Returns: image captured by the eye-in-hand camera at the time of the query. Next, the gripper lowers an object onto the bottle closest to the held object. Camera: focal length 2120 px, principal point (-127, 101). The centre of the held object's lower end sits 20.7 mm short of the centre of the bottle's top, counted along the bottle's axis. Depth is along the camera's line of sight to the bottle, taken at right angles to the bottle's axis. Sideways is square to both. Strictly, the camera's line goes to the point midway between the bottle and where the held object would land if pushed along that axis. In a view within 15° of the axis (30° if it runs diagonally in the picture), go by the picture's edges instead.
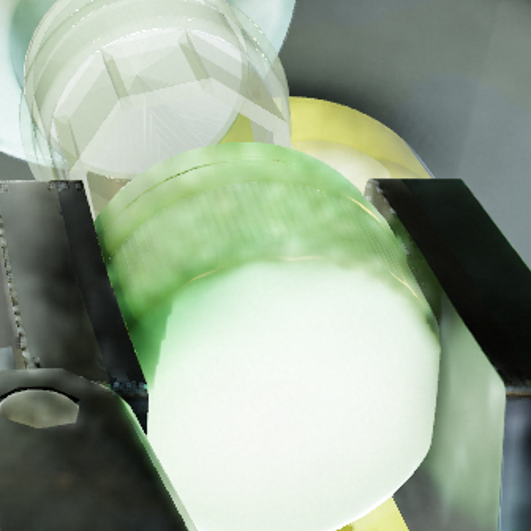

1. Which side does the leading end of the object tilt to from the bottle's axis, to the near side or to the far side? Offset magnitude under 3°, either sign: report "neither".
near side
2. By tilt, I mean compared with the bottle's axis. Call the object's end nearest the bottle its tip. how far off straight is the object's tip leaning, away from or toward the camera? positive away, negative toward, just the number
-4°
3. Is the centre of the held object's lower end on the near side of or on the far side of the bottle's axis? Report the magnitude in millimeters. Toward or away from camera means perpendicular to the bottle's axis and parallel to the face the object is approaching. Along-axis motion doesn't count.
near side, 0.1 mm
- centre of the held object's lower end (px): (230, 285)
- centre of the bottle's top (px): (186, 189)
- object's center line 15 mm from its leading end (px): (269, 385)
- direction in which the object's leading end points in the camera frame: [-0.04, -0.40, 0.91]
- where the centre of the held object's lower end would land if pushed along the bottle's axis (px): (187, 187)
